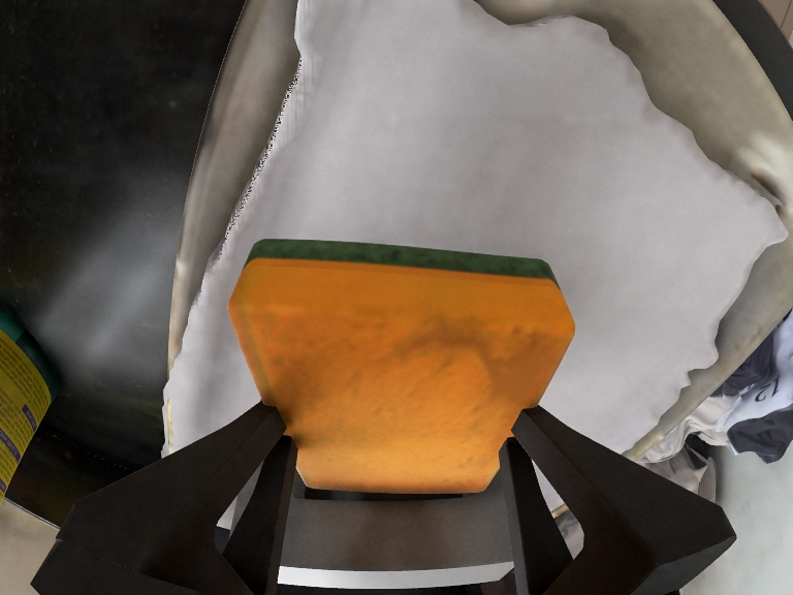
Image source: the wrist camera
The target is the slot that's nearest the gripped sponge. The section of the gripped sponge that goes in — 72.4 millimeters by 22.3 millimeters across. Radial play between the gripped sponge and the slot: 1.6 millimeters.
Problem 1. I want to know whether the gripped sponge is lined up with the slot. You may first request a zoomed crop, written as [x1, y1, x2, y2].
[210, 105, 700, 595]
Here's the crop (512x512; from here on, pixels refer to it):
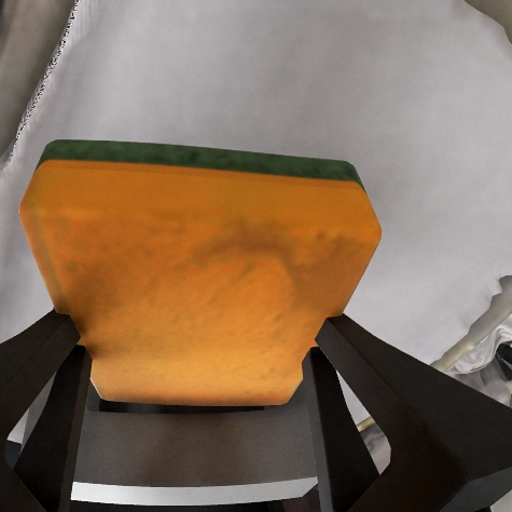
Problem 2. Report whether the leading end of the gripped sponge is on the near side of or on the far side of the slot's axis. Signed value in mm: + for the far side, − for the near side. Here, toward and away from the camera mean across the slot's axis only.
-0.6
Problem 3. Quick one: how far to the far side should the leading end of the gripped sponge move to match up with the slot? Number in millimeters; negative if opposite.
0.6
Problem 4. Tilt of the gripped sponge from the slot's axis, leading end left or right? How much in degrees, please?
left, 1 degree
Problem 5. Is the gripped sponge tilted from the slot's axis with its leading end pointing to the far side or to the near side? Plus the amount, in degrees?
far side, 7 degrees
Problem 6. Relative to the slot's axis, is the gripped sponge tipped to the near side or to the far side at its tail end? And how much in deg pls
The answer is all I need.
near side, 7 degrees
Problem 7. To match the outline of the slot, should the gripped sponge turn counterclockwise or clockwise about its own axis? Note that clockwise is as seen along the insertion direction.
counterclockwise
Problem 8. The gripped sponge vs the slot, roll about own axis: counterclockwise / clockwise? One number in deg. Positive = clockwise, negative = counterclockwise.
2
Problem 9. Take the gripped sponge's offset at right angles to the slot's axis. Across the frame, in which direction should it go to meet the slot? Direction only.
left
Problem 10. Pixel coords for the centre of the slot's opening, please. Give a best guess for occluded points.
(180, 385)
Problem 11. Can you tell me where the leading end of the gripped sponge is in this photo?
(194, 381)
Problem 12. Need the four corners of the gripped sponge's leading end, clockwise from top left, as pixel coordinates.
(109, 352), (279, 356), (284, 405), (102, 401)
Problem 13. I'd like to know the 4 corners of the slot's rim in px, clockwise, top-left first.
(92, 357), (269, 356), (277, 409), (84, 410)
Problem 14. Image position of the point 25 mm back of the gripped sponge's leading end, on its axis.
(196, 355)
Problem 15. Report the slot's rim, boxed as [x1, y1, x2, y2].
[84, 356, 277, 410]
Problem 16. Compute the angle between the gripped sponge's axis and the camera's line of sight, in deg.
21 degrees
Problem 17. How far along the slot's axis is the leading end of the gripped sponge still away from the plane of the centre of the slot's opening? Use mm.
5.0 mm
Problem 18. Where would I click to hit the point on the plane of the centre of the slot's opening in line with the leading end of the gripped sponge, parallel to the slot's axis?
(194, 387)
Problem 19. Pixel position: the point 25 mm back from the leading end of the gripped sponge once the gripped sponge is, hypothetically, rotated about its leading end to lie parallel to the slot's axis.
(195, 347)
